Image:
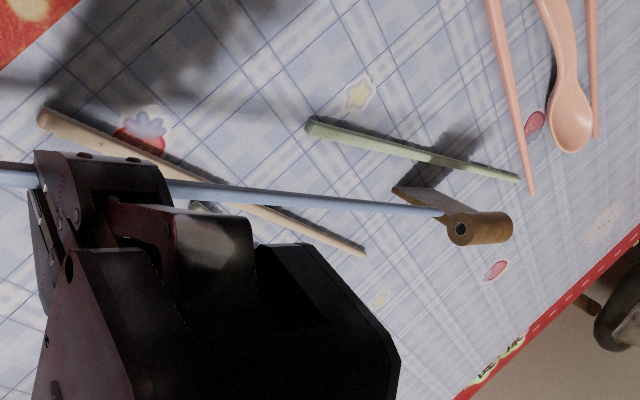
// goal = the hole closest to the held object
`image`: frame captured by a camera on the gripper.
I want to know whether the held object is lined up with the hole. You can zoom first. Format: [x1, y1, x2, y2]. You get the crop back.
[390, 160, 490, 260]
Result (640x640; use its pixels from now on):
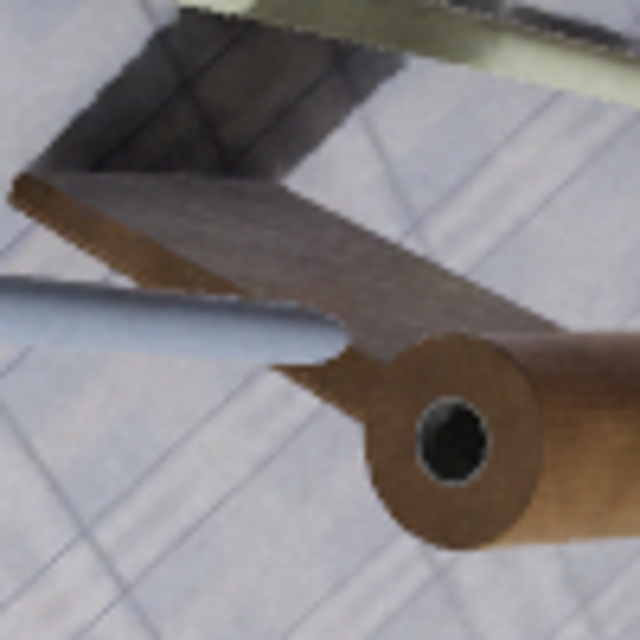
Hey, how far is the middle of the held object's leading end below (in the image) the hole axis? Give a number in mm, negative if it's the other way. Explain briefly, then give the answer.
Leading end at [345, 338], hole at [451, 441]
Gap along the axis ≈ 18.5 mm
Pushed straight in, it lands at [472, 336]
Its miss has a component of 104.5 px up in the image
Scale that way ≈ 11.1 px/mm
Offset = 104.5 / 11.1 = 9.4 mm
So: -9.4
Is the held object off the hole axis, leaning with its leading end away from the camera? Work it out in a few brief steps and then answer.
If it were straight, the held object would be seen about 37° from end-on
It's seen about 41° from end-on
Its rear end leans 41 - 37 = 4° away from the camera, so its leading end points toward the camera
So: No
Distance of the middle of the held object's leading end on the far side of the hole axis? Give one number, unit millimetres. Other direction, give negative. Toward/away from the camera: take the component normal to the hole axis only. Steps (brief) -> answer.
Leading end at [345, 338], hole at [451, 441]
Gap along the axis ≈ 18.5 mm
Pushed straight in, it lands at [472, 336]
Its miss has a component of 25.2 px toward the camera
Scale that way ≈ 9.33 px/mm
Offset = 25.2 / 9.33 = 2.7 mm
So: -2.7
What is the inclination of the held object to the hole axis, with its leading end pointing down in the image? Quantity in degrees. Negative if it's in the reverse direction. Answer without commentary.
+4
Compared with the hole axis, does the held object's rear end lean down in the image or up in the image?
Up
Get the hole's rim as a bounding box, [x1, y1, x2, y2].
[418, 401, 486, 482]
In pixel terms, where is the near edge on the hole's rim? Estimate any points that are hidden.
[486, 441]
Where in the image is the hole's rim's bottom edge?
[453, 482]
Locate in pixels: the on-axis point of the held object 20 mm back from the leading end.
[183, 324]
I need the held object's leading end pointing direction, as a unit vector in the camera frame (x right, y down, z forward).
[0.81, 0.07, 0.59]
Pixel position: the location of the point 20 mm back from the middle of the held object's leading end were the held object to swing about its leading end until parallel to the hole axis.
[195, 341]
